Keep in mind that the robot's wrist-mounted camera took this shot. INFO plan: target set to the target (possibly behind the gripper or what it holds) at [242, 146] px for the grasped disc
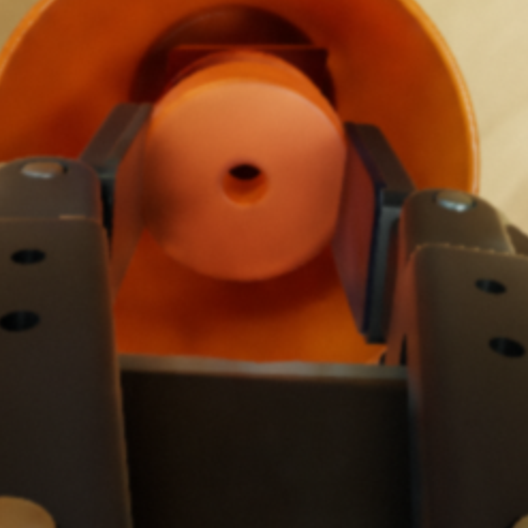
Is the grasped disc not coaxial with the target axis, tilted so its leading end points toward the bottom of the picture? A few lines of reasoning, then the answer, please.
Leading end at [245, 160]
10 mm back along its center line: [245, 184]
If it were straight, that would be at [246, 173]
The difference has a component of 11.6 px toward the bottom of the picture
At about 5.95 px/mm, that's 11.6 / 5.95 = 1.9 mm
Its tail end leans asin(1.9 / 10) = 11° that way, so its leading end points toward the top of the picture
Answer: No
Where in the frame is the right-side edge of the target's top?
[337, 144]
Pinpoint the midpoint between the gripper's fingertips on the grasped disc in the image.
[243, 170]
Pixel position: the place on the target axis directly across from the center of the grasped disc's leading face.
[243, 160]
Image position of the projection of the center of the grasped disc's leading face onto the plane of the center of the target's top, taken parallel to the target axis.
[244, 147]
